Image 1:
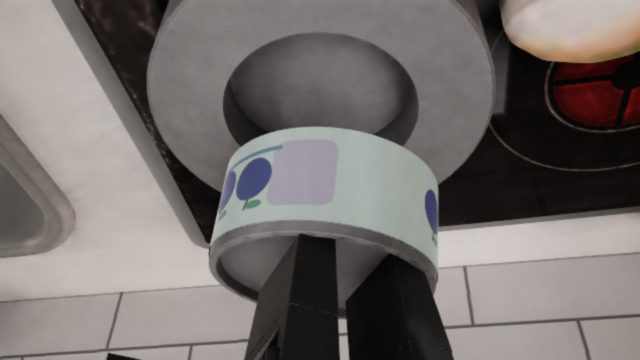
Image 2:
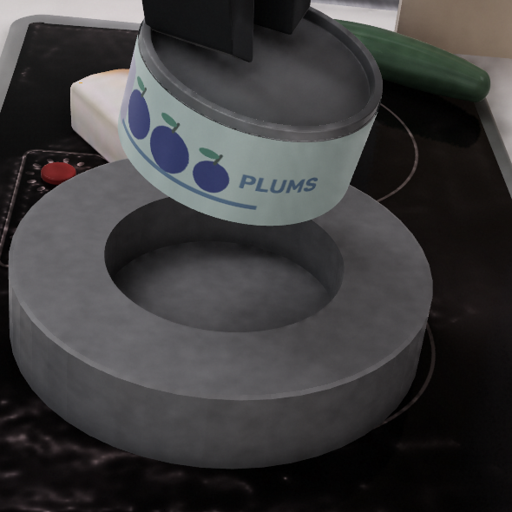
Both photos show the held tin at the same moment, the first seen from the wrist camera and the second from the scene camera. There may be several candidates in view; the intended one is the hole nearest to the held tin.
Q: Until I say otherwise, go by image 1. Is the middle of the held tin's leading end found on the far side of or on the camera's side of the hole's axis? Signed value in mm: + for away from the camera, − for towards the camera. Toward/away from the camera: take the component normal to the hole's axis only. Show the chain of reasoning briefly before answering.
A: Image 1: leading end at (331, 189), hole at (320, 115)
Image 2: leading end at (236, 144), hole at (225, 257)
Let g be the gap along the axis, d the offset away from image 1's camera, and s the offset to the right in image 1
s ≈ 3.9 mm
In image 1 it looks 22.6 mm out along the axis: 0.67 g + 0.74 d - 0.01 s = 22.6
In image 2 it looks -0.1 mm across the axis (right is positive): 0.99 d + 0.12 s = -0.1
Solving: g = 34.4 mm, d = -0.6 mm
=> -0.6
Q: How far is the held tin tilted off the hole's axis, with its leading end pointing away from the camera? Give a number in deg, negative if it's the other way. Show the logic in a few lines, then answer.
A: Leading end at (331, 189)
10 mm back along its center line: (328, 218)
If it were straight, that would be at (331, 215)
The difference has a component of 3.6 px away from the camera
At about 2.07 px/mm, that's 3.6 / 2.07 = 1.7 mm
Its tail end leans asin(1.7 / 10) = 10° that way, so its leading end points towards the camera
=> -10
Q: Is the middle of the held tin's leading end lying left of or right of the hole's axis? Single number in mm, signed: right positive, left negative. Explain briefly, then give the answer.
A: Leading end at (331, 189), hole at (320, 115)
Gap along the axis ≈ 34.3 mm
Pushed straight in, it lands at (331, 113)
Its miss has a component of 11.2 px right
Scale that way ≈ 2.9 px/mm
Offset = 11.2 / 2.9 = 3.9 mm
=> 3.9
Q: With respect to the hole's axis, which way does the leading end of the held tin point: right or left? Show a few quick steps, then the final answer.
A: Leading end at (331, 189)
10 mm back along its center line: (328, 218)
If it were straight, that would be at (331, 215)
The difference has a component of 3.0 px left
At about 3.39 px/mm, that's 3.0 / 3.39 = 0.9 mm
Its tail end leans asin(0.9 / 10) = 5° that way, so its leading end points right
=> Right
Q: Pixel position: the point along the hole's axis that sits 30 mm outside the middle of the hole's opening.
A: (318, 180)
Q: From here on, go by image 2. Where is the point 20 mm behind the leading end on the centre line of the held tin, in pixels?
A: (255, 85)
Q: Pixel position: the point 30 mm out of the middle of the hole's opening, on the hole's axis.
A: (235, 165)
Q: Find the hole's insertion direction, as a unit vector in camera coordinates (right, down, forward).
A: [-0.14, 0.82, 0.55]
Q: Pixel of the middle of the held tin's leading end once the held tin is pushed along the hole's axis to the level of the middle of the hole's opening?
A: (226, 249)
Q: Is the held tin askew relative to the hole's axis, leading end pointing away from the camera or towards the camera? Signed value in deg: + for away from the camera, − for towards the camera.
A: 6
